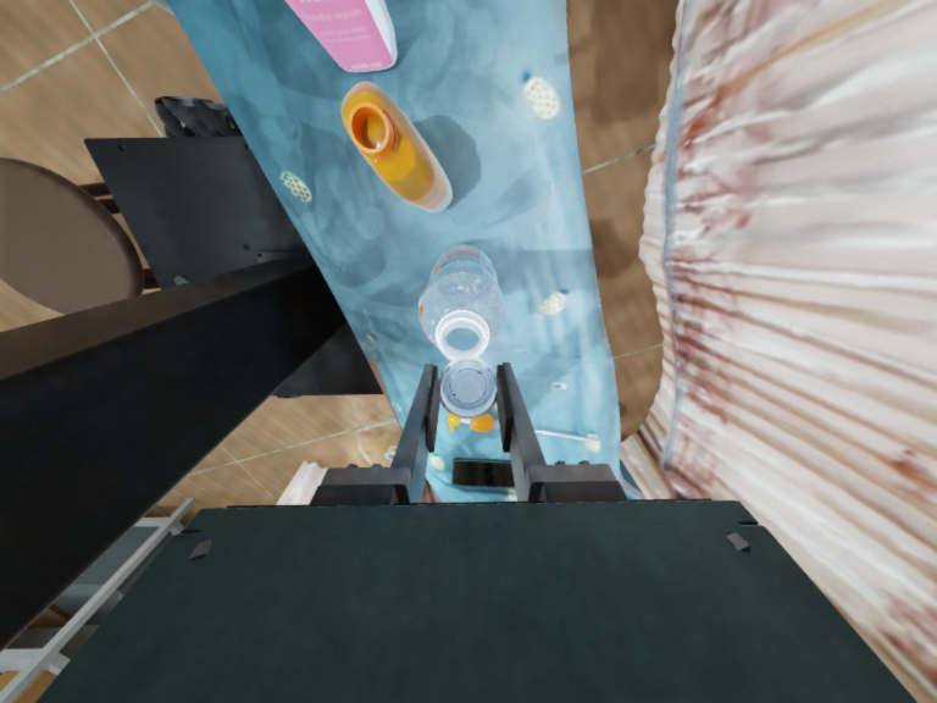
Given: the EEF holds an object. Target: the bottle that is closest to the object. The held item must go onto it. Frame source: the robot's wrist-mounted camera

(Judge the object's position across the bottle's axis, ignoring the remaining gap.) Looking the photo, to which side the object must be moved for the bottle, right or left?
Left

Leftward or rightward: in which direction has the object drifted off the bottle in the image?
Rightward

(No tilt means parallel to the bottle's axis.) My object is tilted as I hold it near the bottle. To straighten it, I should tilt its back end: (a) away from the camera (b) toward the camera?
a

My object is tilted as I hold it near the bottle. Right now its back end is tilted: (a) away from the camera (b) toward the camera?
b

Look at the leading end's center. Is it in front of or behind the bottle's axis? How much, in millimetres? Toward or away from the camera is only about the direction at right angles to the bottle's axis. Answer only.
behind, 10.0 mm

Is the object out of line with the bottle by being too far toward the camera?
No

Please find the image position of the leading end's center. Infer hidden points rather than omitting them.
(468,383)

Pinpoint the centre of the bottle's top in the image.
(462,345)

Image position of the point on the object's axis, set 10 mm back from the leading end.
(468,388)

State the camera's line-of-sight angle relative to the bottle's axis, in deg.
26°

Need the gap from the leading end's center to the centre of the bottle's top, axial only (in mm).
32.6 mm

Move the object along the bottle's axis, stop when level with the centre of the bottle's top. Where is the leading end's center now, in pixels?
(468,357)
